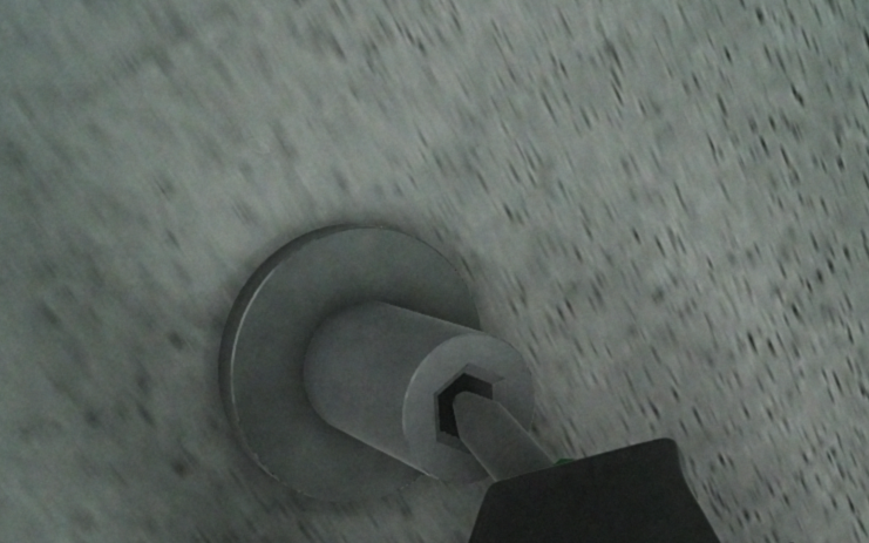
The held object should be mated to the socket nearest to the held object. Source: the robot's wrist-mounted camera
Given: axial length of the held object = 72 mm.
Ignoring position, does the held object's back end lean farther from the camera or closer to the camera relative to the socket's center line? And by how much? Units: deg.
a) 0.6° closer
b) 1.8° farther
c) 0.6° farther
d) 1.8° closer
d

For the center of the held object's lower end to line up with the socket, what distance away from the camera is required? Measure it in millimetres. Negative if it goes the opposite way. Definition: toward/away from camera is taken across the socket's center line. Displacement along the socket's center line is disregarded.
6.0

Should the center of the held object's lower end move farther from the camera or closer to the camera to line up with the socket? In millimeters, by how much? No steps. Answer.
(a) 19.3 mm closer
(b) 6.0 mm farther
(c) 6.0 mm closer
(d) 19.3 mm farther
b

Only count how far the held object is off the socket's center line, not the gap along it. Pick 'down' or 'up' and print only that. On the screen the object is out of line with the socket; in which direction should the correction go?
down

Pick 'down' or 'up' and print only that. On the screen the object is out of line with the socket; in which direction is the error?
up

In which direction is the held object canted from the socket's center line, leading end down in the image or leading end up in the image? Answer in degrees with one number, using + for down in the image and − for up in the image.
-15.1

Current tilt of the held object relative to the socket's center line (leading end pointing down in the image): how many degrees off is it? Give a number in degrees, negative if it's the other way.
-15.1

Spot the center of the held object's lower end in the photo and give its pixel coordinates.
(462, 401)

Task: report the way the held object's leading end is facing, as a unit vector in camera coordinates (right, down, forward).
[-0.38, -0.40, 0.83]

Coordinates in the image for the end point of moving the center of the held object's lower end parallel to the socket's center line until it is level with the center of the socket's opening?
(440, 392)
